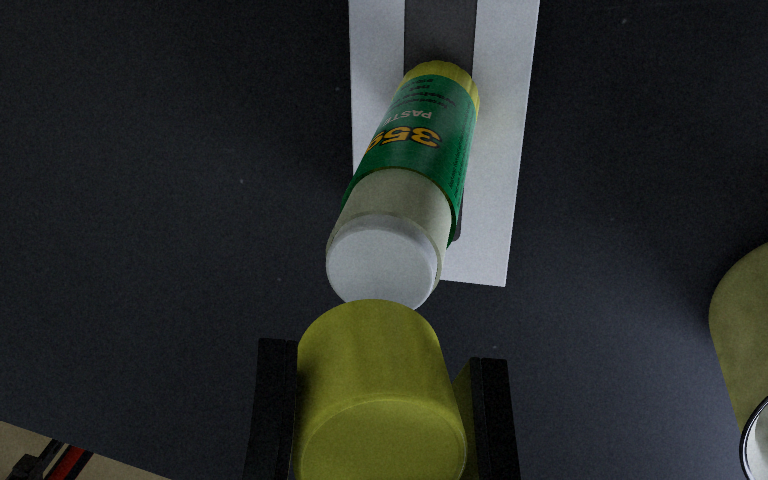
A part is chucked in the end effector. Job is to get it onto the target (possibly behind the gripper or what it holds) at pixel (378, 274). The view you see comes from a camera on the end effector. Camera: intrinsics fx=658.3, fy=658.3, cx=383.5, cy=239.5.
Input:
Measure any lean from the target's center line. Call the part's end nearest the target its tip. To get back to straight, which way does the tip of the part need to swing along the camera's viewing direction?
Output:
Toward the camera
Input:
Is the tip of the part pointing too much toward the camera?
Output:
No
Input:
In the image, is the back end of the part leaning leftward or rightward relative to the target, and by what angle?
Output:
Rightward, 14°
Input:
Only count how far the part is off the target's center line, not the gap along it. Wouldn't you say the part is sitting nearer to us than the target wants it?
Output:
No
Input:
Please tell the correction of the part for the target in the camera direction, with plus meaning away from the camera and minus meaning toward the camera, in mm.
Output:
-9.2 mm
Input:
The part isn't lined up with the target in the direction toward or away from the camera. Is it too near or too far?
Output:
Too far
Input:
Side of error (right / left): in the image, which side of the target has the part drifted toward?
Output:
Right
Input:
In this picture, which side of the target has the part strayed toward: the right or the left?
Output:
It has strayed toward the right.
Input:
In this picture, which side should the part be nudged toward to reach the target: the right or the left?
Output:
It should be nudged toward the left.
